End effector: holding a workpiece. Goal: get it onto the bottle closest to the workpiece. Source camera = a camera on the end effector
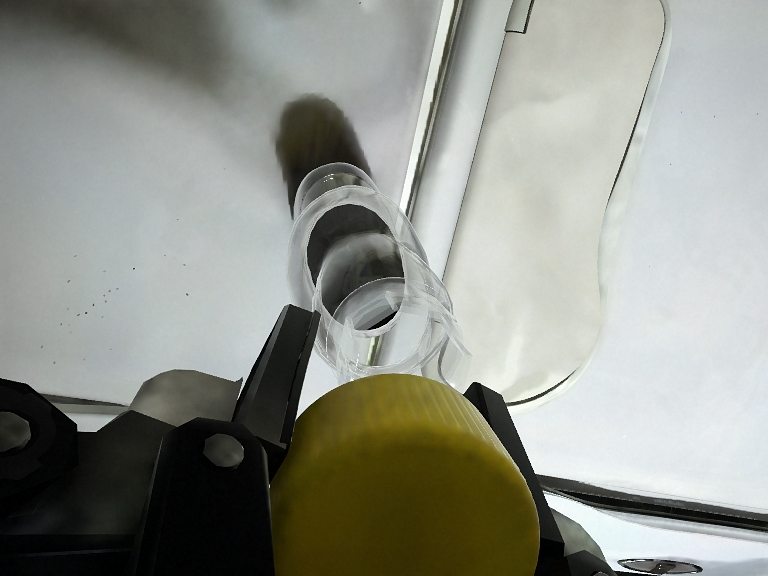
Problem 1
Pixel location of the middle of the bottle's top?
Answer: [406, 370]

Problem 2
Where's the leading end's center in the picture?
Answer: [388, 480]

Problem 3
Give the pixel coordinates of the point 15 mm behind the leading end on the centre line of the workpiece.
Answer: [405, 553]

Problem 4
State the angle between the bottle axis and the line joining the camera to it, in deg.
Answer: 23.4°

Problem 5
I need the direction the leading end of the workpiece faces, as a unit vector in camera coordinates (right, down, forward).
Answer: [-0.13, -0.20, 0.97]

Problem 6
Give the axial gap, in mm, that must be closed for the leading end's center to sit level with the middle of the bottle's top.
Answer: 30.5 mm

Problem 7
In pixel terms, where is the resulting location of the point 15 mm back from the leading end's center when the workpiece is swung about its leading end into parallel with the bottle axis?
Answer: [404, 553]

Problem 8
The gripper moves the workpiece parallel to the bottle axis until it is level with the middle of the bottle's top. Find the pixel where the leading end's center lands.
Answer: [368, 396]

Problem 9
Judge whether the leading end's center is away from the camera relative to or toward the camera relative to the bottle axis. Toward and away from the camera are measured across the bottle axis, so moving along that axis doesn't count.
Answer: away

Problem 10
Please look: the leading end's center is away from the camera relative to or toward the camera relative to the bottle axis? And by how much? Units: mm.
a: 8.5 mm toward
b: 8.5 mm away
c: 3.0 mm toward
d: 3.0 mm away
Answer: d
